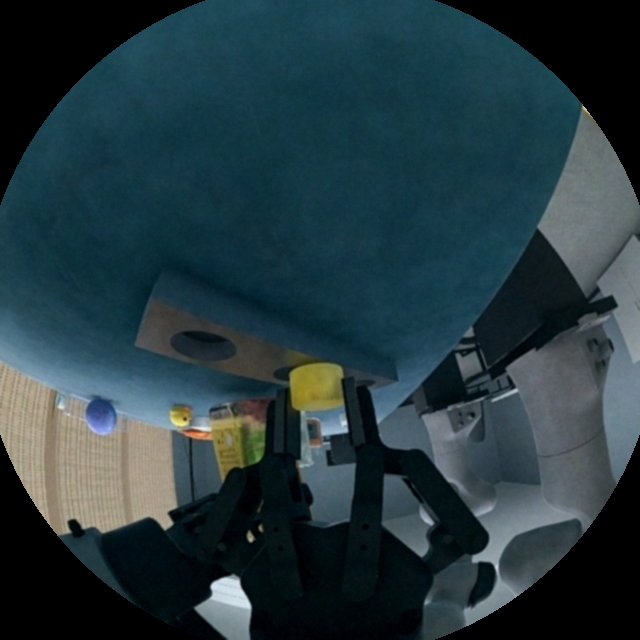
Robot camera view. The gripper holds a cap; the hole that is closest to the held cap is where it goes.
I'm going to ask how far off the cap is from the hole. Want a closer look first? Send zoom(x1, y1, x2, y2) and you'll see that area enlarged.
zoom(220, 320, 390, 490)
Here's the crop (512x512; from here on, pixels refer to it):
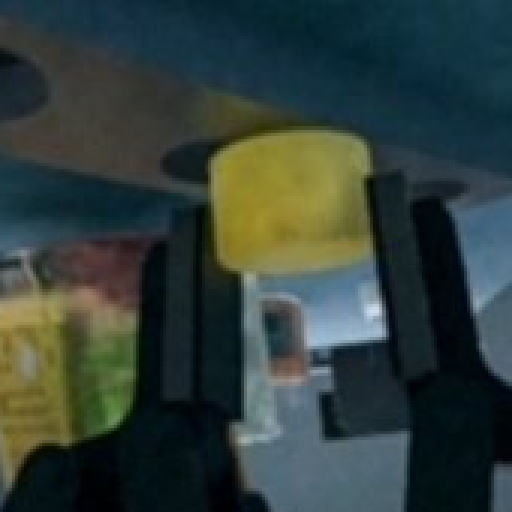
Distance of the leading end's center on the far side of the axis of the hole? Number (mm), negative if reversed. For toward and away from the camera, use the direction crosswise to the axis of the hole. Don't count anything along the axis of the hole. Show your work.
Leading end at (289, 158), hole at (239, 162)
Gap along the axis ≈ 1.4 mm
Pushed straight in, it lands at (288, 151)
Its miss has a component of 6.8 px nearer to the camera
Scale that way ≈ 1.66 px/mm
Offset = 6.8 / 1.66 = 4.1 mm
Final answer: -4.1
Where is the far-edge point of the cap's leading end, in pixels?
(288, 181)
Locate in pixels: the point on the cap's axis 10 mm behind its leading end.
(294, 208)
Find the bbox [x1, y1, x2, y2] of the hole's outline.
[158, 134, 318, 185]
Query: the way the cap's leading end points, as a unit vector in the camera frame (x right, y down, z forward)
[-0.11, -0.85, 0.52]
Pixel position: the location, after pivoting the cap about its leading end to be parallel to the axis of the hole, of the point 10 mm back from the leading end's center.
(294, 209)
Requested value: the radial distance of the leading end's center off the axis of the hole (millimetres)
10.5
